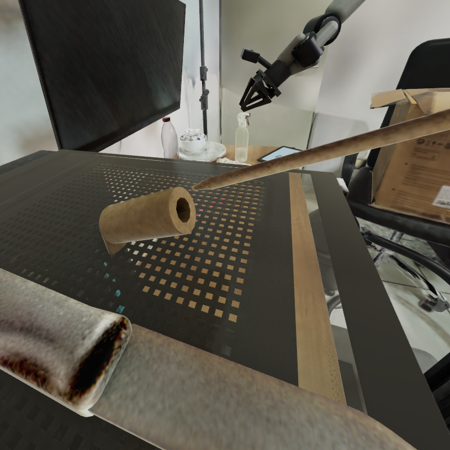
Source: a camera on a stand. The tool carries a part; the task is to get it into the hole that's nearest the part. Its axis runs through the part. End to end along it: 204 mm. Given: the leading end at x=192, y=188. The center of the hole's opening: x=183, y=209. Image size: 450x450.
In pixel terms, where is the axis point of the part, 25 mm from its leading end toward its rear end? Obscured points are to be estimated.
x=262, y=169
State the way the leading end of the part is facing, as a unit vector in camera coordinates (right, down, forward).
[-0.84, 0.23, 0.50]
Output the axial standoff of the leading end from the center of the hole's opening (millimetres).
8.5 mm
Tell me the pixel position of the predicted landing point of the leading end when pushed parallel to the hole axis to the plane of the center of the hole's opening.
x=173, y=193
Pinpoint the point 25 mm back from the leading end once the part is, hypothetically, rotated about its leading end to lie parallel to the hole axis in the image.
x=263, y=170
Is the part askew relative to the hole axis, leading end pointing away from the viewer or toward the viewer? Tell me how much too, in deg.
away, 1 degree
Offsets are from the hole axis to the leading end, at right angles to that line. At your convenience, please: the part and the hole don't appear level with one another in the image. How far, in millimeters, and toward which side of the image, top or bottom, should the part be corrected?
Toward the bottom, 7.1 mm
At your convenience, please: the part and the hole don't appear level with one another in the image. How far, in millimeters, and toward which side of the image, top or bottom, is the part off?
Toward the top, 7.1 mm
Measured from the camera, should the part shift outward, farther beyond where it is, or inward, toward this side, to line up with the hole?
Outward
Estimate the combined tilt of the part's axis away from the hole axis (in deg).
1 degree
